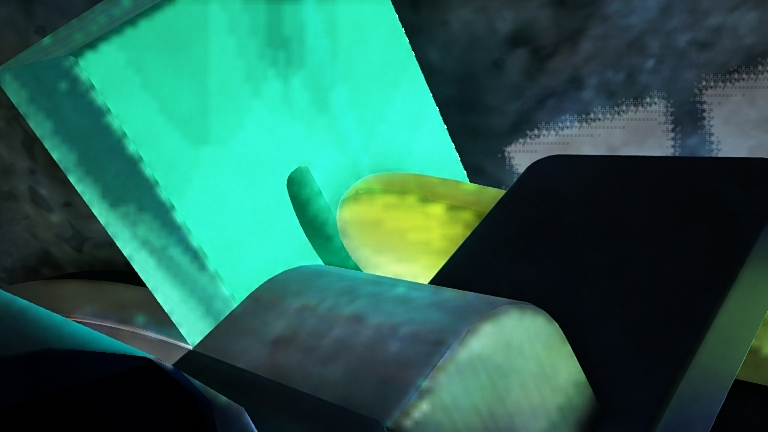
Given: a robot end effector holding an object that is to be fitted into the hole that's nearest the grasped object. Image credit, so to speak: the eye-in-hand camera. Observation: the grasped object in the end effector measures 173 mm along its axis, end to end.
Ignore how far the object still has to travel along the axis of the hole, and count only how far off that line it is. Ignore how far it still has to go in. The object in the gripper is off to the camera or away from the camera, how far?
To the camera, 4.8 mm.
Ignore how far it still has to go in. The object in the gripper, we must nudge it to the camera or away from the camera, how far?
Away from the camera, 4.8 mm.
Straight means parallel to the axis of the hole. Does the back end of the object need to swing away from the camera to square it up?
Yes
